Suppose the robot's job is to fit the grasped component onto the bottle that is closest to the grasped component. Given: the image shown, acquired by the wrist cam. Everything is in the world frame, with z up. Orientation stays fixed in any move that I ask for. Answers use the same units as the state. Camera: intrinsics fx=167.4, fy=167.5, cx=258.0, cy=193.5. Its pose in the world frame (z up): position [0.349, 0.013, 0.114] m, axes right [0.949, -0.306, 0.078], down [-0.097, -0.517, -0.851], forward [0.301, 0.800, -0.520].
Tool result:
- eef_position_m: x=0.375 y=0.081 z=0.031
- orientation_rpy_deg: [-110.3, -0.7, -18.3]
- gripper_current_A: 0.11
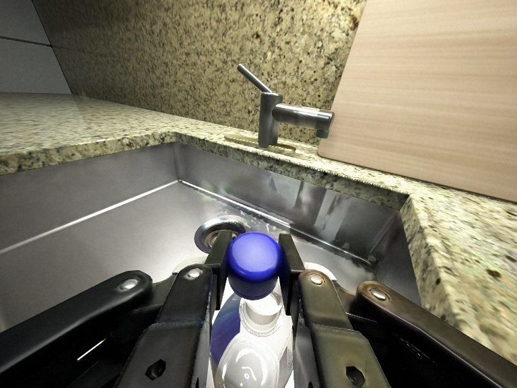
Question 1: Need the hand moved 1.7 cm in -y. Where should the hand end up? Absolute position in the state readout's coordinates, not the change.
x=0.375 y=0.064 z=0.031
